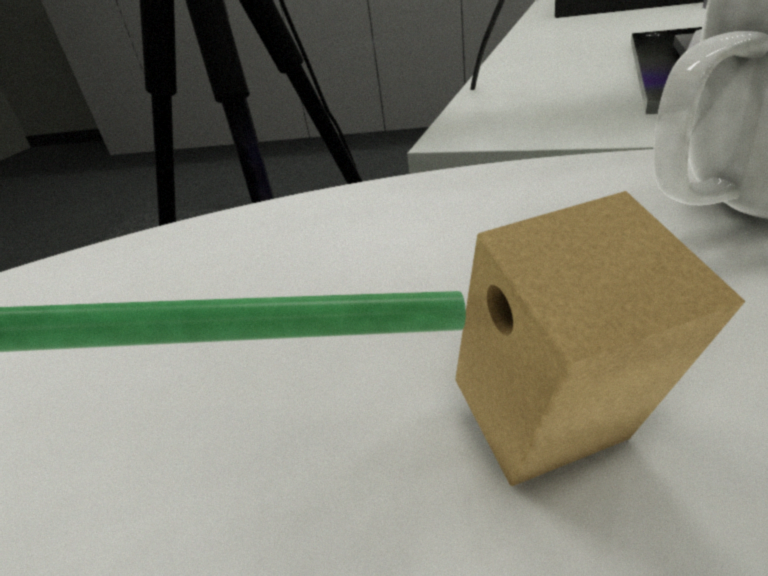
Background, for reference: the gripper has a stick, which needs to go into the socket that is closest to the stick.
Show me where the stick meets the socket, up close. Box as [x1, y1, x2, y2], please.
[310, 140, 580, 410]
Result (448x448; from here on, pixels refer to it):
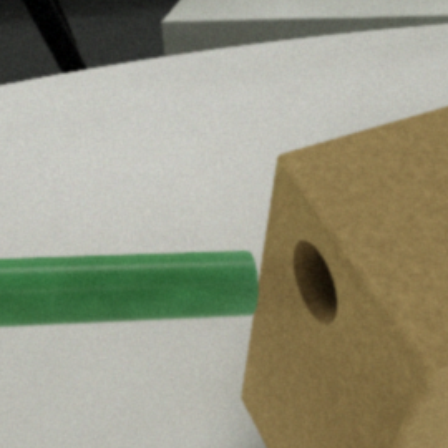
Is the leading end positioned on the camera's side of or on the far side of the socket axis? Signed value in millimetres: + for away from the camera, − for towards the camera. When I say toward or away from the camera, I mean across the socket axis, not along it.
-9.3
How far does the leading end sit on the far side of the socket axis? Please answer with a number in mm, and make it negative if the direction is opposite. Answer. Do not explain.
-9.3
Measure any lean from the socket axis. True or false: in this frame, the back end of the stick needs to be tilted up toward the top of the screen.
False
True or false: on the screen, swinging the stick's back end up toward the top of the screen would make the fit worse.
True
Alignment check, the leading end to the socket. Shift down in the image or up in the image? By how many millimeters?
down, 2.5 mm
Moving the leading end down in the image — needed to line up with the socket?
yes
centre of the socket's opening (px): (314, 282)
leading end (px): (248, 283)
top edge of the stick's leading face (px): (245, 250)
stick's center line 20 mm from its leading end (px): (85, 290)
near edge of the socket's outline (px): (332, 277)
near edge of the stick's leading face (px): (258, 279)
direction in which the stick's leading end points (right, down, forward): [0.99, -0.04, 0.14]
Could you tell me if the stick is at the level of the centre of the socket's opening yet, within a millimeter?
no
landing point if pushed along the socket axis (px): (336, 255)
